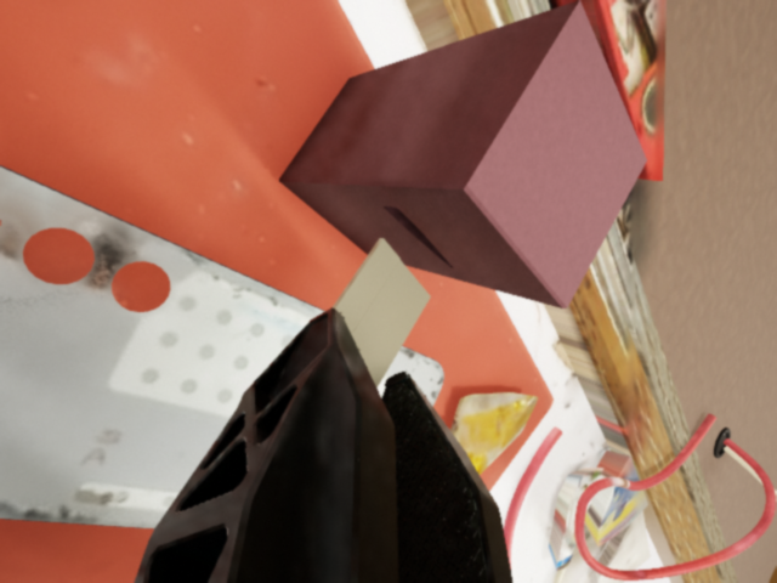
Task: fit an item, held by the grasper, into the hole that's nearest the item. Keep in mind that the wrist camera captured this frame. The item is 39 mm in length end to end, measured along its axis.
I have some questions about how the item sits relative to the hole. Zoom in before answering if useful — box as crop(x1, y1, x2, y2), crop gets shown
crop(330, 160, 550, 380)
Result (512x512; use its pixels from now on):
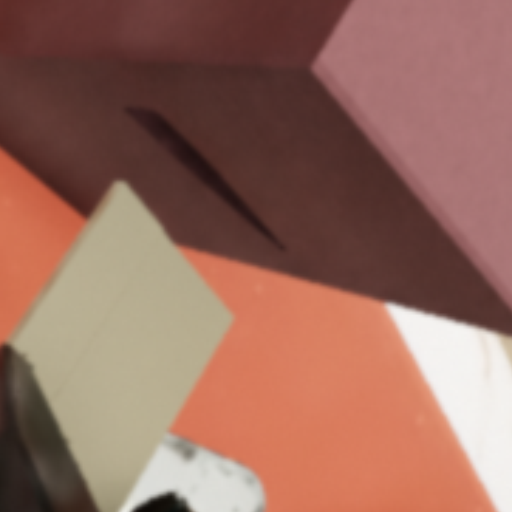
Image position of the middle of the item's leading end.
(180, 252)
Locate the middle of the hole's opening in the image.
(216, 184)
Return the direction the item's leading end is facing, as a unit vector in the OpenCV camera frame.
[0.50, -0.79, 0.36]
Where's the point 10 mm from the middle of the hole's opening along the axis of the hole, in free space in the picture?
(161, 272)
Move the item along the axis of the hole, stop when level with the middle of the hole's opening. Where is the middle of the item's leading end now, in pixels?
(223, 182)
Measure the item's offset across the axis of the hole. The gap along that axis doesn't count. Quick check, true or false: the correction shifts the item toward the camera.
False
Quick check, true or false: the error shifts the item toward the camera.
True
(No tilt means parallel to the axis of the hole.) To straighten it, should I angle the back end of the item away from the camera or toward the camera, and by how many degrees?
Away from the camera, 13 degrees
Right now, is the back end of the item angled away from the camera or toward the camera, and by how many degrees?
Toward the camera, 13 degrees
